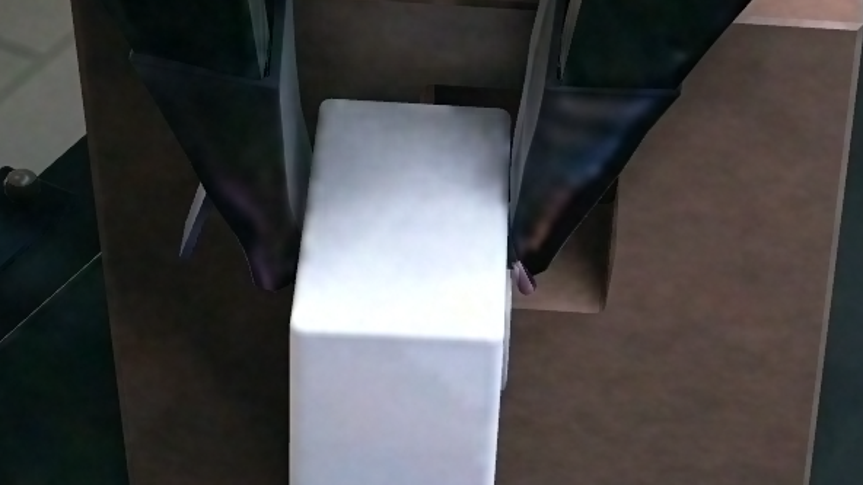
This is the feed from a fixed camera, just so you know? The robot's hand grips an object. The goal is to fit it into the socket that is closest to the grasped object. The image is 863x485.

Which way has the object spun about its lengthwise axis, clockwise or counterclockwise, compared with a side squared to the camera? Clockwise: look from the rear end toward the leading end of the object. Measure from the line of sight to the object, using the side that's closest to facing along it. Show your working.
Across its leading end, its midline runs from x=318, y=208 to x=504, y=219
Square to the camera, that would run from x=318, y=206 to x=504, y=221
So it's rolled about 2° counterclockwise
Answer: Counterclockwise

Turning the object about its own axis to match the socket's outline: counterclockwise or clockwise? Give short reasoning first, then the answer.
Across its leading end, its midline runs from x=318, y=208 to x=504, y=219
Matched to the socket, that would run from x=318, y=212 to x=504, y=215
So it's rolled about 2° clockwise
Answer: Counterclockwise

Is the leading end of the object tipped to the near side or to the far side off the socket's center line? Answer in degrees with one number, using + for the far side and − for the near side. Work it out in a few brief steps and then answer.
Leading end at x=411, y=214
30 mm back along its center line: x=396, y=402
If it were straight, that would be at x=375, y=410
The difference has a component of 11.1 px to the near side
At about 7.53 px/mm, that's 11.1 / 7.53 = 1.5 mm
Its rear end leans asin(1.5 / 30) = 3° that way, so its leading end points to the far side
Answer: 3

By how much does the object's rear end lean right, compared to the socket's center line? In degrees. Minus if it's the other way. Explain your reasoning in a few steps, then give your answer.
Leading end at x=411, y=214
30 mm back along its center line: x=396, y=402
If it were straight, that would be at x=375, y=410
The difference has a component of 19.8 px right
At about 10.49 px/mm, that's 19.8 / 10.49 = 1.9 mm
Its rear end leans asin(1.9 / 30) = 4° that way, so its leading end points left
Answer: 4
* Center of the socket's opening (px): x=516, y=202

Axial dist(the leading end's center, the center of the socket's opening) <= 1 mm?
No
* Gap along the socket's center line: 5.2 mm
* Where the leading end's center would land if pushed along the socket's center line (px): x=417, y=183
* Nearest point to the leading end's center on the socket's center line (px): x=511, y=233
